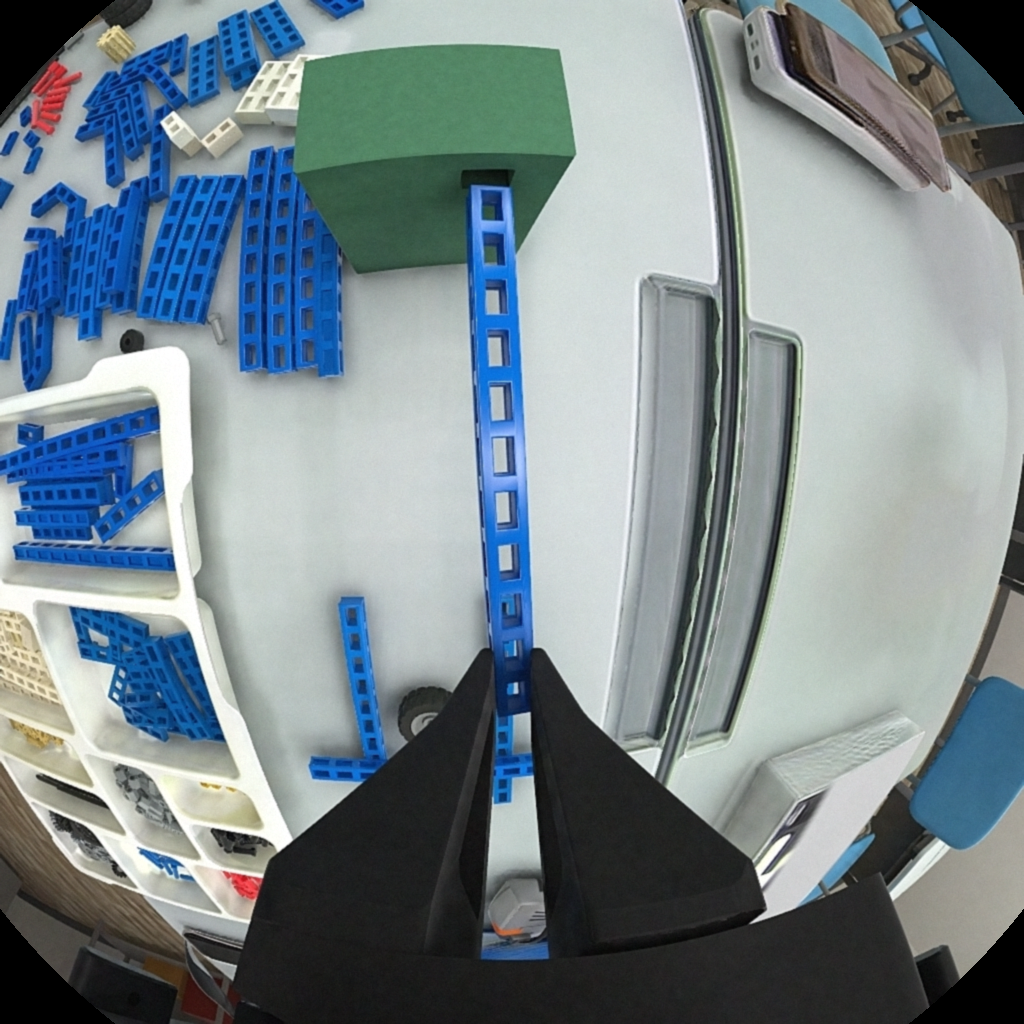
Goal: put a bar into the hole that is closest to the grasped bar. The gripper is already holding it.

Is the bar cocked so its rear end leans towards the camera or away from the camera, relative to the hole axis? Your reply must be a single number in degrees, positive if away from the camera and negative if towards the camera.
-5

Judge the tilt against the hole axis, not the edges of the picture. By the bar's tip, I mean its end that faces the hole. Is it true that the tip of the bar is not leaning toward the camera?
Yes
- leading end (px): (488, 192)

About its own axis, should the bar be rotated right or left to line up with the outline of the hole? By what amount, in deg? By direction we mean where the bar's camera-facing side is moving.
left, 4 degrees

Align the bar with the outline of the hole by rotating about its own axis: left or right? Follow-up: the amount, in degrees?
left, 4 degrees

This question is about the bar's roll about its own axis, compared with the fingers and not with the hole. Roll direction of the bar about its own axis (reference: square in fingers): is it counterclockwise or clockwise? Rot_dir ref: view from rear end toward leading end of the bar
clockwise
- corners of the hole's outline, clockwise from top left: (461, 169), (515, 169), (508, 188), (459, 188)
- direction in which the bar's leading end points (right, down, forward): [-0.05, -0.98, -0.17]

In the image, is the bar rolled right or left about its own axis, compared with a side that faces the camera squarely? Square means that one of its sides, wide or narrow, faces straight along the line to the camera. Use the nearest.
right

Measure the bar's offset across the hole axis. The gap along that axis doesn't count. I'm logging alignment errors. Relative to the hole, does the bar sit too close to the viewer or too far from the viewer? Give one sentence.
It sits too far from the viewer.
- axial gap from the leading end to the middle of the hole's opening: 2.7 mm

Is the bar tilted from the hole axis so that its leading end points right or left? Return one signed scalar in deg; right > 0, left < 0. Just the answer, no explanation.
1
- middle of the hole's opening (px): (486, 179)
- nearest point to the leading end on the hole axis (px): (487, 188)
